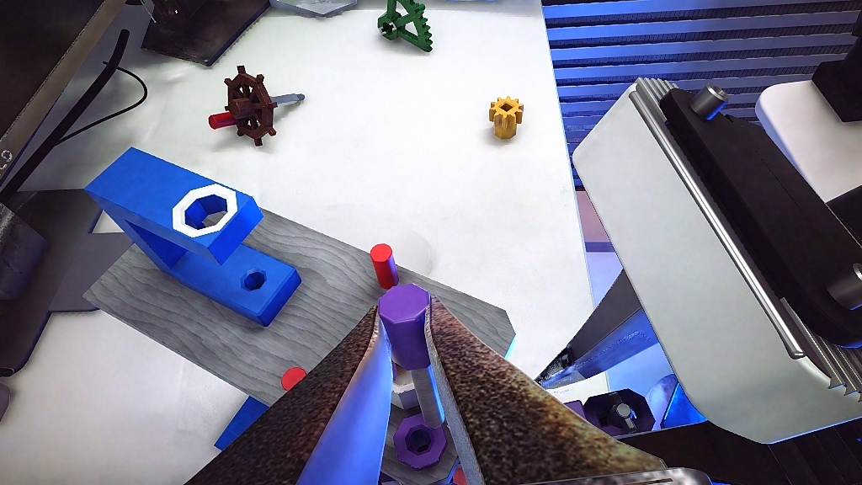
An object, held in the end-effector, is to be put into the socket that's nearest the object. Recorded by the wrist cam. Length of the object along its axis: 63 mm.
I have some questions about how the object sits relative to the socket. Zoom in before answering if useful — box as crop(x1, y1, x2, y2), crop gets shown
crop(400, 370, 510, 480)
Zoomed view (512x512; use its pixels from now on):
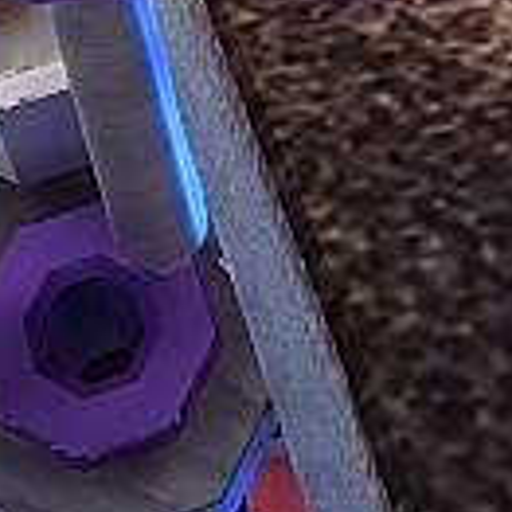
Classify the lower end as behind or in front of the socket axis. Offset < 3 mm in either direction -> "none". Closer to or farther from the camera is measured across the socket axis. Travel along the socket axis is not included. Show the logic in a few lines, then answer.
Lower end at x=166, y=248, socket at x=92, y=325
Gap along the axis ≈ 6.9 mm
Pushed straight in, it lands at x=173, y=274
Its miss has a component of 21.9 px away from the viewer
Scale that way ≈ 13.39 px/mm
Offset = 21.9 / 13.39 = 1.6 mm
Answer: none
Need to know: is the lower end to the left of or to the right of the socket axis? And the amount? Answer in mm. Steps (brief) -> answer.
Lower end at x=166, y=248, socket at x=92, y=325
Gap along the axis ≈ 6.9 mm
Pushed straight in, it lands at x=173, y=274
Its miss has a component of 92.1 px to the right
Scale that way ≈ 13.2 px/mm
Offset = 92.1 / 13.2 = 7.0 mm
Answer: 7.0 mm right
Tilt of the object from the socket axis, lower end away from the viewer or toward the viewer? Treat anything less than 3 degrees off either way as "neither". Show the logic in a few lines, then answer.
If it were straight, the object would be seen about 16° from end-on
It's seen about 30° from end-on
Its upper end leans 30 - 16 = 14° away from the viewer, so its lower end points toward the viewer
Answer: Toward
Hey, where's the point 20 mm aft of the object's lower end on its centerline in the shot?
x=127, y=100
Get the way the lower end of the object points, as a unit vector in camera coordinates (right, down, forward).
[0.14, 0.74, 0.66]
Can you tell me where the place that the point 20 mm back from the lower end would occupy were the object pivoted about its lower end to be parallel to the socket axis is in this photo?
x=145, y=163
